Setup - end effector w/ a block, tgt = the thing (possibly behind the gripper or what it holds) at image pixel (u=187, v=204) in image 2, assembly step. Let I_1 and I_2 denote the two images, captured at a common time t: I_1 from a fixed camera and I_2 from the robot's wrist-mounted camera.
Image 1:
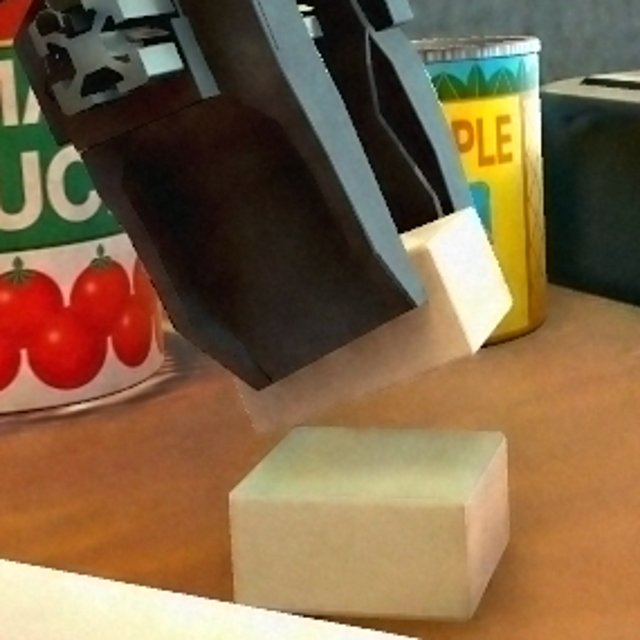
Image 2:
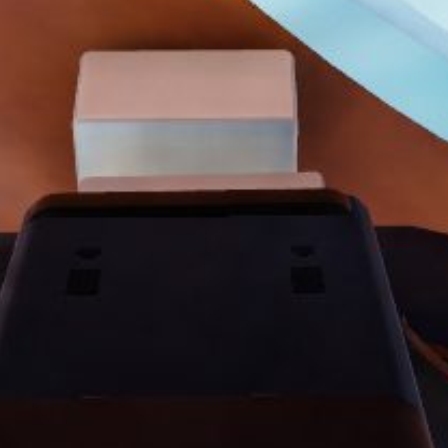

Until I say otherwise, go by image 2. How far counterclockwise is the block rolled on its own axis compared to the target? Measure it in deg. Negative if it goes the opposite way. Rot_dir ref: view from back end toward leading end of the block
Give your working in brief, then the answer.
Across its leading end, its midline runs from (83, 282) to (323, 276)
Matched to the target, that would run from (83, 280) to (323, 277)
So it's rolled about 1° counterclockwise
=> 1

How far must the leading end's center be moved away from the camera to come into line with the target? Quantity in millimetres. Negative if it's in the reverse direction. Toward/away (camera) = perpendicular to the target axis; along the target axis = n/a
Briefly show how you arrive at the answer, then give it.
Image 2: leading end at (203, 279), target at (187, 204)
Image 1: leading end at (392, 368), target at (372, 459)
Let g be the gap along the axis, d the offset away from image 2's camera, and s the offset to the right in image 2
s ≈ 2.4 mm
In image 2 it looks 9.6 mm out along the axis: 0.68 g + 0.73 d - 0.01 s = 9.6
In image 1 it looks 11.4 mm out along the axis: 0.96 g - 0.08 d + 0.28 s = 11.4
Solving: g = 11.4 mm, d = 2.6 mm
=> -2.6

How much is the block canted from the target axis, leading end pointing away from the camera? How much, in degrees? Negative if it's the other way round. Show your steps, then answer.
If it were straight, the block would be seen about 46° from end-on
It's seen about 24° from end-on
Its back end leans 46 - 24 = 22° closer to the camera, so its leading end points farther from the camera
=> 22

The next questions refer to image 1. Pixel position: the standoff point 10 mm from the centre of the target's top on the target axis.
(369, 384)

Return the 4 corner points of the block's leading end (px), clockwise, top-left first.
(256, 440), (322, 378), (516, 304), (475, 357)

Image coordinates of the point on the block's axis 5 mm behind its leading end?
(377, 333)

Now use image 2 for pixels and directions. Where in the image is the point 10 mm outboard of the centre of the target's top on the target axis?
(185, 257)

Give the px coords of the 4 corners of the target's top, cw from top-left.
(70, 119), (299, 118), (294, 282), (84, 283)

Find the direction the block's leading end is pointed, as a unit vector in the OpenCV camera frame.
[-0.02, -0.24, 0.97]

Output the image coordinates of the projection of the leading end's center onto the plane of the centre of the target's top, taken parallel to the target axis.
(204, 218)

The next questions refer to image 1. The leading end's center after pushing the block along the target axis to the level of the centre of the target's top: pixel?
(396, 454)

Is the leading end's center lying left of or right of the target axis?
Right

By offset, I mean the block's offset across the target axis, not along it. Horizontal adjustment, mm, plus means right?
-3.1 mm

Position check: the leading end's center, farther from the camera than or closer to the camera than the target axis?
Farther

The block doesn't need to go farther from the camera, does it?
No, it doesn't.
